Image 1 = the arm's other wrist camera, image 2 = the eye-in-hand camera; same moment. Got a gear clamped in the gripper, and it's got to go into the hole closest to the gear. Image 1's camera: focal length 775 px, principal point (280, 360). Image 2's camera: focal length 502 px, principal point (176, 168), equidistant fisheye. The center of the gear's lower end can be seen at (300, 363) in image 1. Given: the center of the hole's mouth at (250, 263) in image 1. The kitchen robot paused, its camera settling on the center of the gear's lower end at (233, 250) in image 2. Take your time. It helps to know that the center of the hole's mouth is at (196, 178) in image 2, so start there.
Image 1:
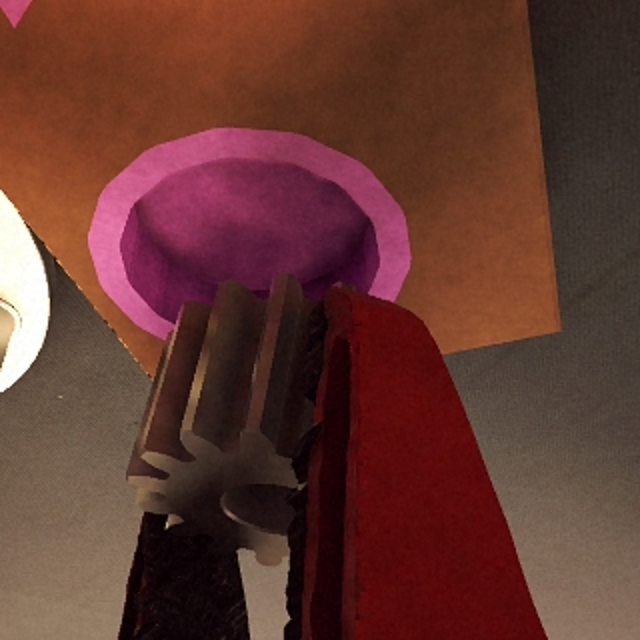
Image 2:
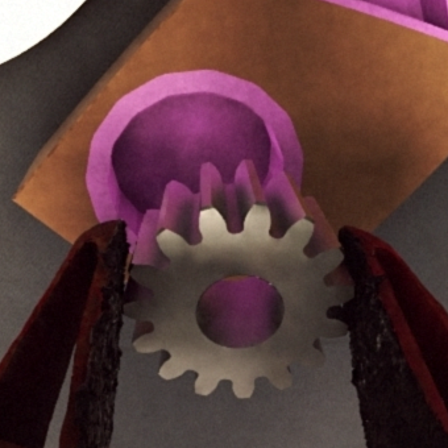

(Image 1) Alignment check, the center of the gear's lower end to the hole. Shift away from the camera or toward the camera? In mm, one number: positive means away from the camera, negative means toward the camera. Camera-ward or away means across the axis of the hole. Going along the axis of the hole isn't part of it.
2.5
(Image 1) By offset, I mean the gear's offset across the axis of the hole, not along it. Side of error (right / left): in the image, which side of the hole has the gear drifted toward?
Right
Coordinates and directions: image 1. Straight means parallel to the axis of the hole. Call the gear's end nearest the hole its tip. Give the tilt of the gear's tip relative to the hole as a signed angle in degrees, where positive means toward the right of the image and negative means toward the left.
+7°
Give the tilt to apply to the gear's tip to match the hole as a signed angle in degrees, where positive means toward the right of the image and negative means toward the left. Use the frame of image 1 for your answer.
-7°
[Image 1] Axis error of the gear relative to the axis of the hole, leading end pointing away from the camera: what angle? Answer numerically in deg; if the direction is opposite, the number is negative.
-2
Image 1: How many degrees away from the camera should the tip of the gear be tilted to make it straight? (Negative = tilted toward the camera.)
2°
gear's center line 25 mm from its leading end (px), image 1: (276, 509)
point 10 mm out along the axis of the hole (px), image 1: (247, 304)
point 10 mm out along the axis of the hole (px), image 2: (199, 195)
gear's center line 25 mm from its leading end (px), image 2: (240, 312)
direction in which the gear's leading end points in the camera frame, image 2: [0.05, -0.29, 0.96]
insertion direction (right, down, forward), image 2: [-0.05, -0.38, 0.92]
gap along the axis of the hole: 24.4 mm
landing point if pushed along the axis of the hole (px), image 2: (219, 201)
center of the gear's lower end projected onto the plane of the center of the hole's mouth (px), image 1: (300, 254)
